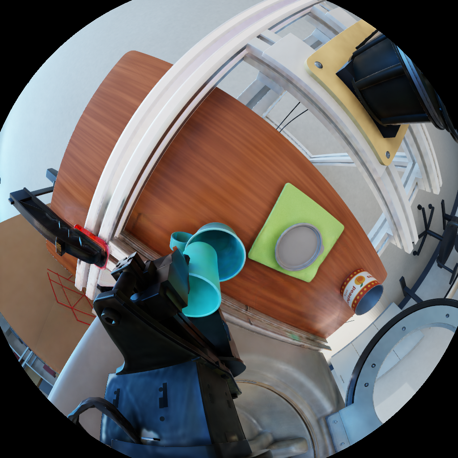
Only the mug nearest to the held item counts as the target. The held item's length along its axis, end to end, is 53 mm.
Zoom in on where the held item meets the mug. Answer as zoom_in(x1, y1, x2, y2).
zoom_in(140, 200, 290, 350)
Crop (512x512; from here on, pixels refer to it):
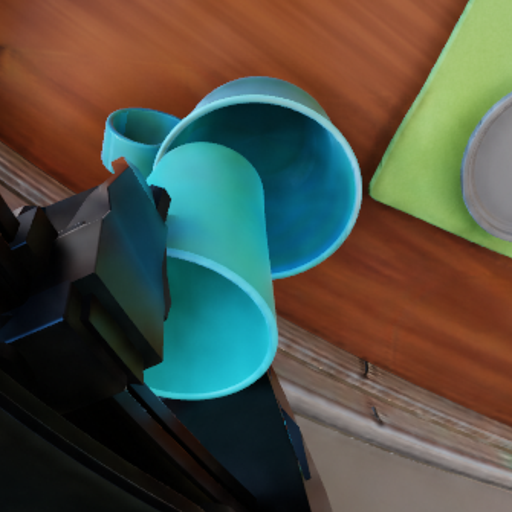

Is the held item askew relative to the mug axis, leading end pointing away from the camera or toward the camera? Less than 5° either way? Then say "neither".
neither

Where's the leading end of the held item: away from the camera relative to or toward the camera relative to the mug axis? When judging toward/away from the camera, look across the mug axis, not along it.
Toward

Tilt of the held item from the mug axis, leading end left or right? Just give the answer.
Right

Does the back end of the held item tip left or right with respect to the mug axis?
Left

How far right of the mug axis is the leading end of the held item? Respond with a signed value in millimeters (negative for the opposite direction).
-13

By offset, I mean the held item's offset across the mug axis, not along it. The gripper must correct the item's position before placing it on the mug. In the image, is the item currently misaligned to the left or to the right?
To the left
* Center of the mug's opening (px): (256, 196)
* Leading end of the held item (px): (207, 190)
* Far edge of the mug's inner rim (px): (243, 275)
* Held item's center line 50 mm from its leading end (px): (170, 323)
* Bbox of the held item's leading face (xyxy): [152, 140, 263, 236]
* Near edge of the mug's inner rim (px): (271, 104)
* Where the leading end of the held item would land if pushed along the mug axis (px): (209, 183)
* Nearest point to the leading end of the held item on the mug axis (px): (255, 204)
